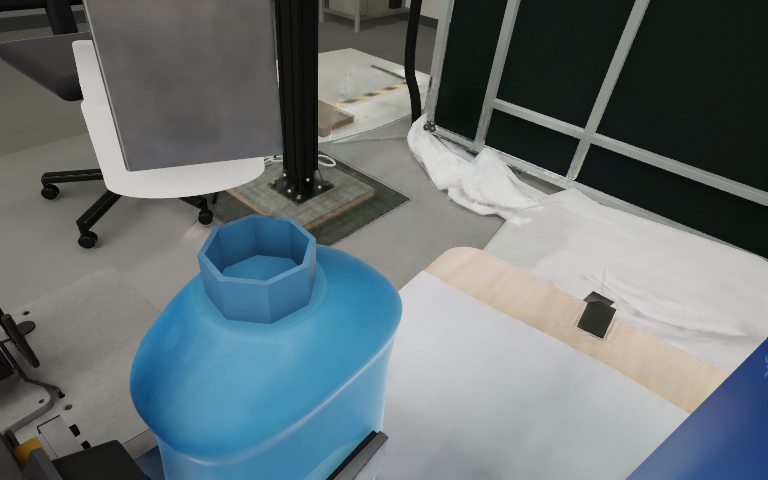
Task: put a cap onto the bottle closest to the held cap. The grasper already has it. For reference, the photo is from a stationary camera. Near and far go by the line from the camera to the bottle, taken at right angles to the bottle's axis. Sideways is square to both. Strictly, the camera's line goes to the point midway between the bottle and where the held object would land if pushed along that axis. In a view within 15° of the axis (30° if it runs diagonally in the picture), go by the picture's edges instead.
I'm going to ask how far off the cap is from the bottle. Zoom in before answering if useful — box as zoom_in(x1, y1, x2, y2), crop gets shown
zoom_in(0, 0, 430, 430)
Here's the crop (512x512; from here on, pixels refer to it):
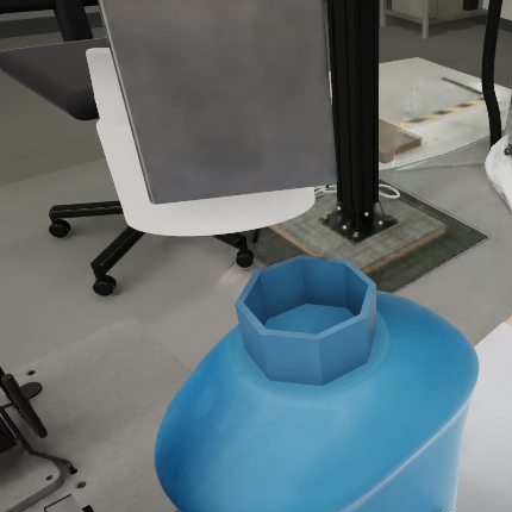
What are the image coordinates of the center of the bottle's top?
(308, 293)
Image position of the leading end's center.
(225, 205)
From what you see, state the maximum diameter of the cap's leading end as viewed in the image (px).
190 px
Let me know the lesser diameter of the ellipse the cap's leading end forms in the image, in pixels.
49 px
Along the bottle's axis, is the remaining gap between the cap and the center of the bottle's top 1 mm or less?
no
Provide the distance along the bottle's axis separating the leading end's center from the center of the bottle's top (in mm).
16 mm
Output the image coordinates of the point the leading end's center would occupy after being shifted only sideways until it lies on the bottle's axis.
(301, 223)
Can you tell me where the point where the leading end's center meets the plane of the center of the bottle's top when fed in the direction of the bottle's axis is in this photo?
(239, 275)
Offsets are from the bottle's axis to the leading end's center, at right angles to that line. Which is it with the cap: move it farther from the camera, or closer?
Move it closer to the camera, 9 mm.
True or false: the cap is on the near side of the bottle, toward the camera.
False
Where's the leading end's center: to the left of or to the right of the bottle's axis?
left
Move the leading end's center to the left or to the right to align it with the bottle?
right
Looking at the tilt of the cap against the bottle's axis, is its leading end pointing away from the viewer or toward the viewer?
toward
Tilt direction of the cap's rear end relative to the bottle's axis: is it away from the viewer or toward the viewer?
away
